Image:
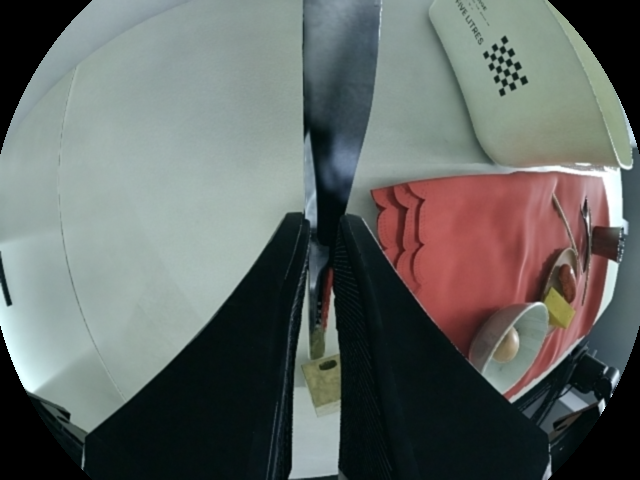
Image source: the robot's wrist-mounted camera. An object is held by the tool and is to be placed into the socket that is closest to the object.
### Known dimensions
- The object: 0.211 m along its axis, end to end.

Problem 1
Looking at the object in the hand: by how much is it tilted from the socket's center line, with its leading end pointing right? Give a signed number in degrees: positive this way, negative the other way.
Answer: -3

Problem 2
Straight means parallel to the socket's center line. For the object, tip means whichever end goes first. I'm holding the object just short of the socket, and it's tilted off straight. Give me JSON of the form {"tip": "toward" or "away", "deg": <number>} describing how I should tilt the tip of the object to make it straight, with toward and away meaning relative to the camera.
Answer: {"tip": "toward", "deg": 7}

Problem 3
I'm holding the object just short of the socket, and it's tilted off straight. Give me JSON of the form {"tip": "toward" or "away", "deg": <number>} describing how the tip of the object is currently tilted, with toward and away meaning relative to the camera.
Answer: {"tip": "away", "deg": 7}

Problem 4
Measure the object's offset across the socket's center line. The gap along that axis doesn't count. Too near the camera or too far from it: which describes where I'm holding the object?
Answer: Too near the camera.

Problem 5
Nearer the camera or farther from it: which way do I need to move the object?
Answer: Farther from it.
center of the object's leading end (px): (316, 357)
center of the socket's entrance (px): (328, 365)
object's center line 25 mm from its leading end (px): (317, 344)
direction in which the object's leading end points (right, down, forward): [-0.03, 0.74, 0.68]
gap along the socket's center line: 22.3 mm
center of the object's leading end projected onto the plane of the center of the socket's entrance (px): (317, 369)
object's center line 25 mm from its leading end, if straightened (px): (314, 339)
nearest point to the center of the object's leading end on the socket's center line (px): (328, 353)
